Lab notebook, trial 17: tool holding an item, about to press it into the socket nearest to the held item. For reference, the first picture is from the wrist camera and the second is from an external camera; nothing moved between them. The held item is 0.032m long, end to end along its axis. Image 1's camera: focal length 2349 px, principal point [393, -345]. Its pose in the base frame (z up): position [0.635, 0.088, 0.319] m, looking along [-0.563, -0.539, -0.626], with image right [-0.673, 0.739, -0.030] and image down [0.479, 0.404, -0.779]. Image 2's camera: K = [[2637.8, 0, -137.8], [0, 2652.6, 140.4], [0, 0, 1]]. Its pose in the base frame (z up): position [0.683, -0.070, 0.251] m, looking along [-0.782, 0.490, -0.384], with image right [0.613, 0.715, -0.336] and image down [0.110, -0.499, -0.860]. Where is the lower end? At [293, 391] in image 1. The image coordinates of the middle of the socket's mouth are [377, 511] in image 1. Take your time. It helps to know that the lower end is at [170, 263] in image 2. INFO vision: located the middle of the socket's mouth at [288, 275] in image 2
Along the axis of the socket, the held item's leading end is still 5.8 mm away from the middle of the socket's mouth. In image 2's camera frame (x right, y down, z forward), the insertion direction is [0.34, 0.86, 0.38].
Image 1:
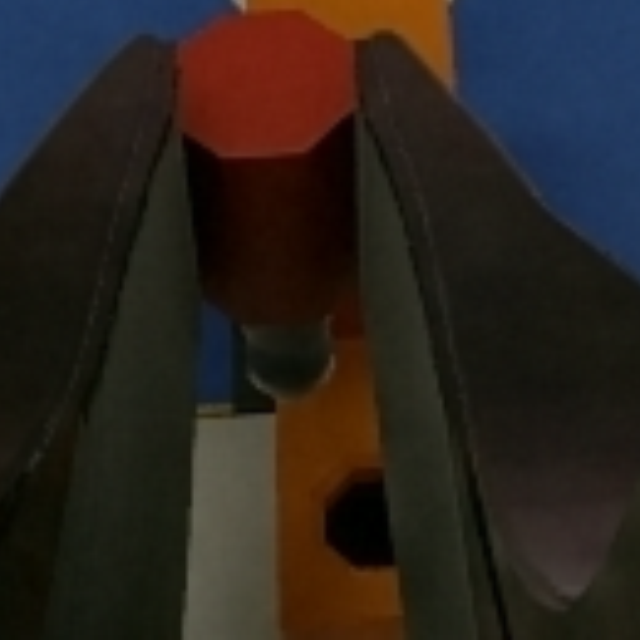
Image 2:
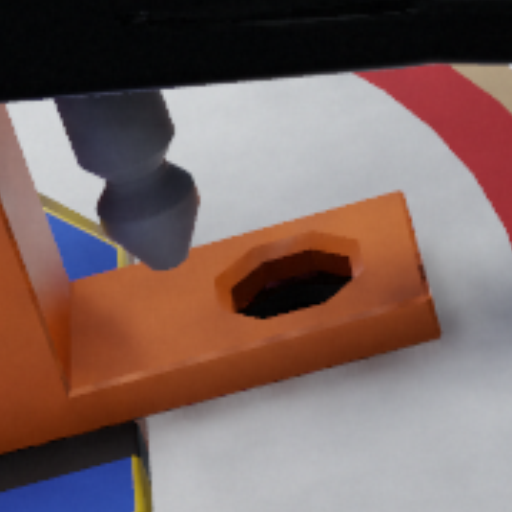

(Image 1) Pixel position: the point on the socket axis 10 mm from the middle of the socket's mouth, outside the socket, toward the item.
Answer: [371, 428]
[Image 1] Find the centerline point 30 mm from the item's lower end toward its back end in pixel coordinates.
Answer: [262, 96]
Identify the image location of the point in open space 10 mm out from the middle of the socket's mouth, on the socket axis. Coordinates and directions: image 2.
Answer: [243, 134]
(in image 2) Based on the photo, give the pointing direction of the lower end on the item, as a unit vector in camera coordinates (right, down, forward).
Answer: [0.36, 0.85, 0.39]
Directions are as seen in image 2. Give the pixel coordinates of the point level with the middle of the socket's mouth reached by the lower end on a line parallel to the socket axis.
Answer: [198, 344]
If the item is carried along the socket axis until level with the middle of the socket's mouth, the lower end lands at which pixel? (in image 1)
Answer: [298, 438]
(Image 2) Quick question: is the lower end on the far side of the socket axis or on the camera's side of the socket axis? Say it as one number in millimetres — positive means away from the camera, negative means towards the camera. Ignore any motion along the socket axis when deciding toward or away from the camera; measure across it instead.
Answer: -4.7
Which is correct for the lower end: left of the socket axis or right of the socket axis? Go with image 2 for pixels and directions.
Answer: Left
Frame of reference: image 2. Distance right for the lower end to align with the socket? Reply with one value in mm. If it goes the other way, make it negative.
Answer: 6.5
